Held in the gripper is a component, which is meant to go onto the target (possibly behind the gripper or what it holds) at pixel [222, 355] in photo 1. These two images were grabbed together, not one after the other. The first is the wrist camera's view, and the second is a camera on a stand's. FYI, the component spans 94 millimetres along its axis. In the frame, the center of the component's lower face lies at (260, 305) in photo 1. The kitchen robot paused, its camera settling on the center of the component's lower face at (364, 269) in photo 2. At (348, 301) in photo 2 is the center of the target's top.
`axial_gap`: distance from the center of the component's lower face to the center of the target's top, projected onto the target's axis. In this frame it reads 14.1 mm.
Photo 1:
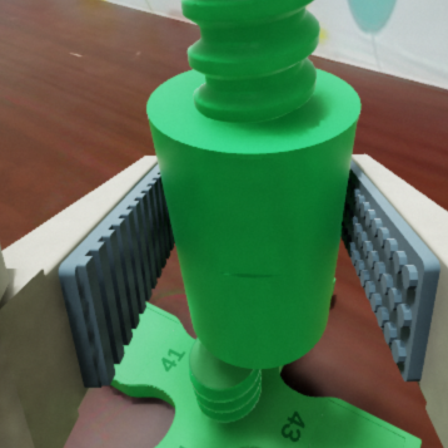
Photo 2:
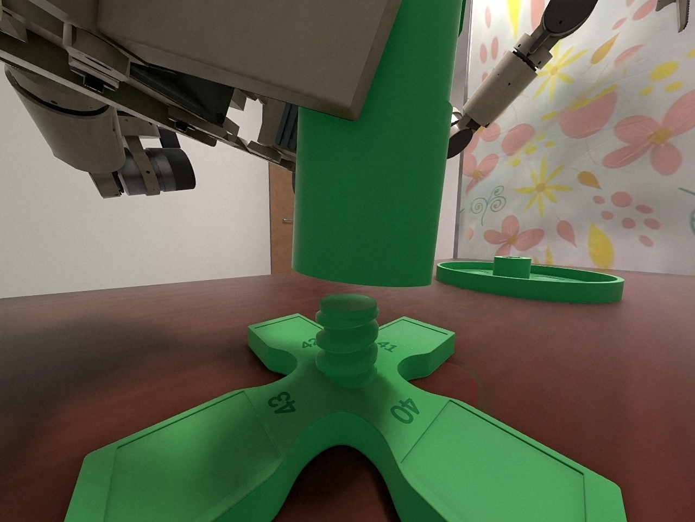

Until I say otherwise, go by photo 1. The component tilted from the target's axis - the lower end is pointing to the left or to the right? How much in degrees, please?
0°
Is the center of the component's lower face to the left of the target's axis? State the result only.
no
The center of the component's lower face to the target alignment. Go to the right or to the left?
left
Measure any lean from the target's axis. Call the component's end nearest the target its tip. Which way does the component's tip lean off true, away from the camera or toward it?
Toward
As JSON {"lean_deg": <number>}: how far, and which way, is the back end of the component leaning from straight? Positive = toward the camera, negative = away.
{"lean_deg": -4}
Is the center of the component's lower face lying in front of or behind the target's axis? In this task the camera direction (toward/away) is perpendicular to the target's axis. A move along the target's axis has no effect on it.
behind
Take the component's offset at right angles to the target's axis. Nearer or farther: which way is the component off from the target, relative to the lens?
Farther
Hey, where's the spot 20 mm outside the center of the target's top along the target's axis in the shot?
(217, 320)
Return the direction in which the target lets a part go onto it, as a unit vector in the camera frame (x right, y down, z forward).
[-0.01, 0.71, 0.70]
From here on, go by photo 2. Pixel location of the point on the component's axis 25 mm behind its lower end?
(371, 182)
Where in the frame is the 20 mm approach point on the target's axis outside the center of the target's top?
(349, 247)
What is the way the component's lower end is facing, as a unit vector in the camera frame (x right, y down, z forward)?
[-0.07, 0.99, 0.12]
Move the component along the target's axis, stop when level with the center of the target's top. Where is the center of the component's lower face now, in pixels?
(363, 315)
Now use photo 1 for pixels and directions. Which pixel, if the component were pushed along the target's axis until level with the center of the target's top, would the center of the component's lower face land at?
(260, 329)
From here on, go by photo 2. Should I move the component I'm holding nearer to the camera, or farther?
I should move it farther.
